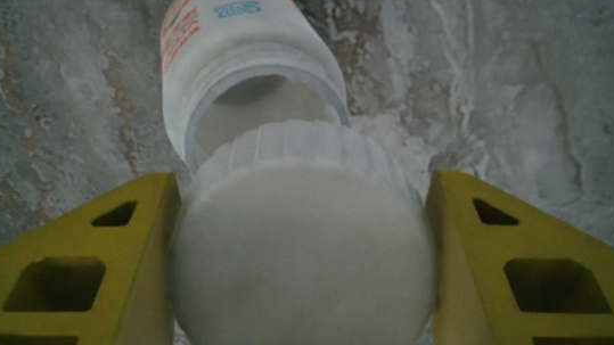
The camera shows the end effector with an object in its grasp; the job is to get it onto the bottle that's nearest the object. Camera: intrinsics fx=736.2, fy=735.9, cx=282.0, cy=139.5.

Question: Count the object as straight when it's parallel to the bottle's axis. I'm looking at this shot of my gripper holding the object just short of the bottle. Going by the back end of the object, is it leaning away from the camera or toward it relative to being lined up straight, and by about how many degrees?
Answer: Toward the camera, 8°

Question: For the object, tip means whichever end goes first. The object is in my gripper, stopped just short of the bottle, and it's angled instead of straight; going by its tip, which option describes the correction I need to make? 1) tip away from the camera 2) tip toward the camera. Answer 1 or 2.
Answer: 2

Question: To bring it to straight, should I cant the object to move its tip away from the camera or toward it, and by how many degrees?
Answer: Tip toward the camera, 8°

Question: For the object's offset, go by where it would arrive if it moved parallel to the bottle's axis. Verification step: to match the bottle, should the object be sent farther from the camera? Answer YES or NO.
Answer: NO

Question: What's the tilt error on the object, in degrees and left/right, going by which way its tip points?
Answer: 9° right

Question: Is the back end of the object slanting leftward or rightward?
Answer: It slants leftward.

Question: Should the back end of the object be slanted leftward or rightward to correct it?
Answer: It should be slanted rightward.
